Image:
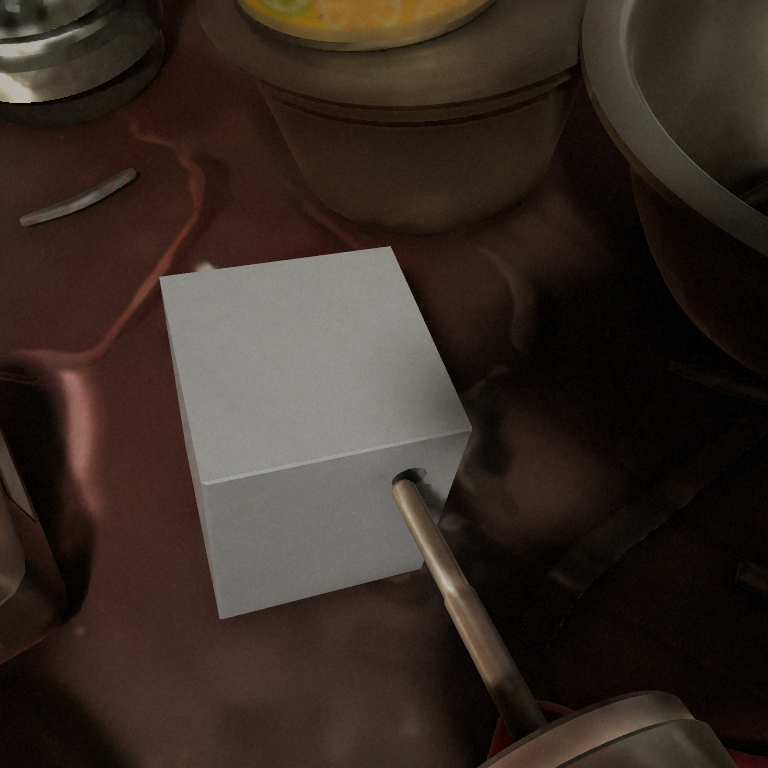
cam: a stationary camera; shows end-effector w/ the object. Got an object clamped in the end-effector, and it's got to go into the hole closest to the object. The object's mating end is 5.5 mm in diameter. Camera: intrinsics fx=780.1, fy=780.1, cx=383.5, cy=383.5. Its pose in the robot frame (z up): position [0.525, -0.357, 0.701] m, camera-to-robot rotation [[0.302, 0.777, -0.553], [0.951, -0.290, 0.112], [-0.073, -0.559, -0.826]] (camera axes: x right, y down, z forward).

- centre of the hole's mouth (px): [409, 477]
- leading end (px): [401, 486]
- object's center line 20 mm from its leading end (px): [447, 573]
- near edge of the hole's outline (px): [406, 469]
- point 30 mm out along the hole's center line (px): [463, 622]
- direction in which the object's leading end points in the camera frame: [-0.38, -0.65, 0.66]
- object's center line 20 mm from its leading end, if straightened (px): [437, 584]
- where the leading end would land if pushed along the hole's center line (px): [394, 467]
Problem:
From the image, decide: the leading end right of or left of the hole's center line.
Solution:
left
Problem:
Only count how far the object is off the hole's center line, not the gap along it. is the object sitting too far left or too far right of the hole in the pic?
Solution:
too far left
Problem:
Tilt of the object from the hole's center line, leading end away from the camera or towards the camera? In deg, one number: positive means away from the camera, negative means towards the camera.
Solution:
8.1
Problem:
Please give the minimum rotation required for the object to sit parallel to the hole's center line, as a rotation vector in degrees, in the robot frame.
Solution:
[0, 9, -5]
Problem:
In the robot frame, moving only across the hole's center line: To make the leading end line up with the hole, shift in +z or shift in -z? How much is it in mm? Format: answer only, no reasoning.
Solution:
6.2 mm -z
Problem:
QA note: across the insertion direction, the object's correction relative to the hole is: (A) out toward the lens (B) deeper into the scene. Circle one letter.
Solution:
B
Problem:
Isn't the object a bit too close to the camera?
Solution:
Yes
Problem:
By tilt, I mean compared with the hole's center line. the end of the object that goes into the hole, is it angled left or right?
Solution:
left
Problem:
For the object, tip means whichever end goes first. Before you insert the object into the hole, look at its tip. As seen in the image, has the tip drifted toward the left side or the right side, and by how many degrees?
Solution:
The left side, 6.4 degrees
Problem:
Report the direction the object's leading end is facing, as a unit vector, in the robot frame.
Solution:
[-0.98, -0.09, -0.15]
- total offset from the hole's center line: 6.8 mm
